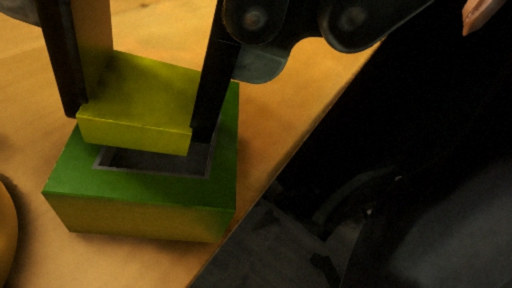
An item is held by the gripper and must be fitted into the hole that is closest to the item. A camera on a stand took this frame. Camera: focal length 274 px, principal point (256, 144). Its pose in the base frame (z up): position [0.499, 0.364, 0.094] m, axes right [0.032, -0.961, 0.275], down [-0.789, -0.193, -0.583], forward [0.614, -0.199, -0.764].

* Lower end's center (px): (150, 118)
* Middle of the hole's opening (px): (165, 136)
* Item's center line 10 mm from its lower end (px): (150, 100)
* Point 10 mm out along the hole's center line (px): (166, 117)
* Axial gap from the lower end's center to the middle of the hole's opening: 4.4 mm
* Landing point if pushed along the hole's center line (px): (150, 127)
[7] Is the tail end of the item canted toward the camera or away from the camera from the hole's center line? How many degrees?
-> Toward, 5°
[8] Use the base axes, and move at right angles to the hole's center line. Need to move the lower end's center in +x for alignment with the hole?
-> No
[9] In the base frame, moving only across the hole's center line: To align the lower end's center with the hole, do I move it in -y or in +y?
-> -y
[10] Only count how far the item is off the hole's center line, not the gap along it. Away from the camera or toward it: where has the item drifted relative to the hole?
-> Away from it
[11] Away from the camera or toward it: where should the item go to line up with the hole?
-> Toward it
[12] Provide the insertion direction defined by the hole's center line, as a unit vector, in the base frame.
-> [0.00, 0.00, -1.00]
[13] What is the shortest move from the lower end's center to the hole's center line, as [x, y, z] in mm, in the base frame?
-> [-2.8, -5.8, 0.0]
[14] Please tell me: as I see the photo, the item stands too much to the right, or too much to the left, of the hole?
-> Too much to the left
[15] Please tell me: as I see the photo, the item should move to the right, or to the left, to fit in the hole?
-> To the right
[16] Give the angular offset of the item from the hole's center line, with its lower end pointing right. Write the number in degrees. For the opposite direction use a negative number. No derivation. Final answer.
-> -2
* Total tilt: 5°
